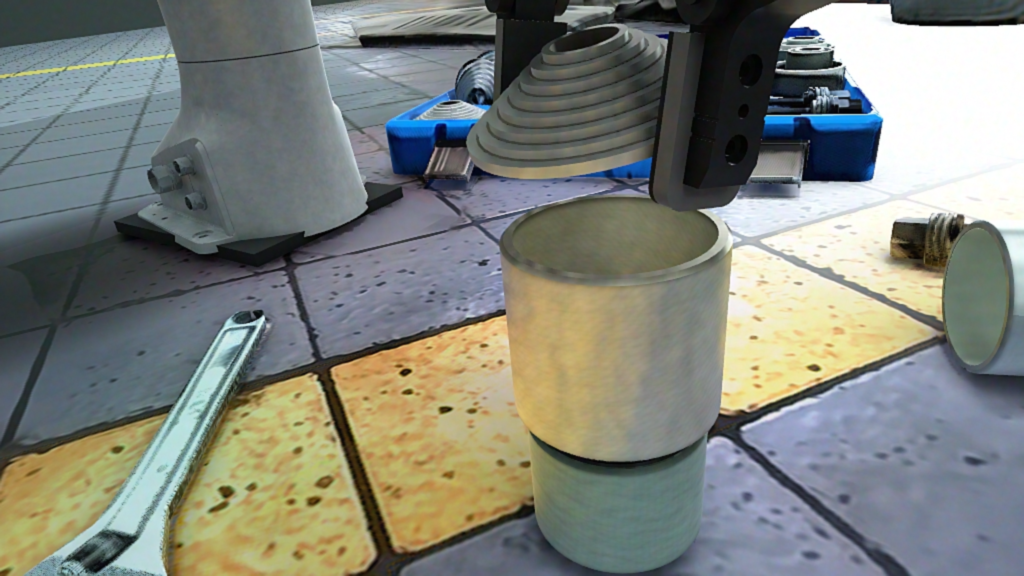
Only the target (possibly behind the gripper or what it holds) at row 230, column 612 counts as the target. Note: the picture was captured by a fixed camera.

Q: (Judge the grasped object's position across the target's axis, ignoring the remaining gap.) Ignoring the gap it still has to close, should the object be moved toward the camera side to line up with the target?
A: No
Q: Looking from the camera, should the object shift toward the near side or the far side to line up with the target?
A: Far side
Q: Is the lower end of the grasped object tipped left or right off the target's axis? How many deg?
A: right, 10°
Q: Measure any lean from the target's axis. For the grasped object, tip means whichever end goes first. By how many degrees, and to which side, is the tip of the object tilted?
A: 10° to the right
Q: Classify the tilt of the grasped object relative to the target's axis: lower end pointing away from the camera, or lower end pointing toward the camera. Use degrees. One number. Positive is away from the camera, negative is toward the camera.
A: 8
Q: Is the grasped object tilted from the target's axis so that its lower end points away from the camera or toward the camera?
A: away
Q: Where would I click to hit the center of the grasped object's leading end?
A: [599, 115]
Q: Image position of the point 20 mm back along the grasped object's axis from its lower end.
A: [584, 42]
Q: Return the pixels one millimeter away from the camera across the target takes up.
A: 1.2
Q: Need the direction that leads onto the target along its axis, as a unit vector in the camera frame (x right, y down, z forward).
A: [0.08, 0.89, 0.45]
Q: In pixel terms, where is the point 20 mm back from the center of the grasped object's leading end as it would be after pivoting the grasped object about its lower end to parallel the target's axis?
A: [598, 38]
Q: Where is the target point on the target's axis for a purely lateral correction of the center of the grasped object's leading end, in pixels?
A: [611, 113]
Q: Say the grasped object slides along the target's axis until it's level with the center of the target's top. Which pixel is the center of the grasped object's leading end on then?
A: [602, 232]
